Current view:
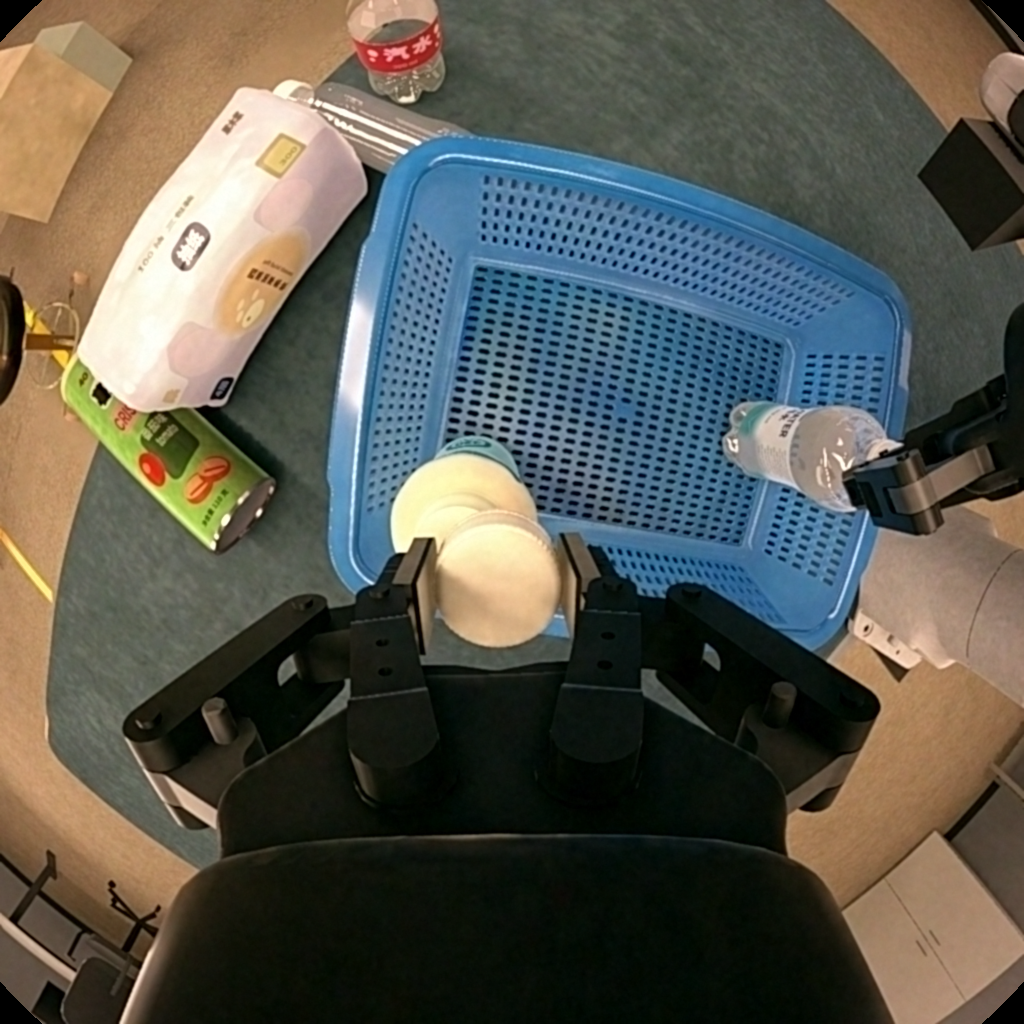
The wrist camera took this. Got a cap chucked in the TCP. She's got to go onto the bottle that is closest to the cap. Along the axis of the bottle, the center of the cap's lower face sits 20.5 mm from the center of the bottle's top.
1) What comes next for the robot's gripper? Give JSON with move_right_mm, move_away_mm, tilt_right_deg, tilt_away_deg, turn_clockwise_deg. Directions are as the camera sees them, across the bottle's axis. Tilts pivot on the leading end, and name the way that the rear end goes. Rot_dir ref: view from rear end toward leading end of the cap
{"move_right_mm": -13.9, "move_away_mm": 2.8, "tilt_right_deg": 1, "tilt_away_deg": 2, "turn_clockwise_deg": 0}
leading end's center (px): [497, 567]
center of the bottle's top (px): [459, 552]
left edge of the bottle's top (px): [412, 547]
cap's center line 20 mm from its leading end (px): [497, 589]
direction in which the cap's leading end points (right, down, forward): [-0.03, -0.20, 0.98]
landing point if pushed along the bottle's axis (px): [496, 548]
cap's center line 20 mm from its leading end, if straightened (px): [498, 592]
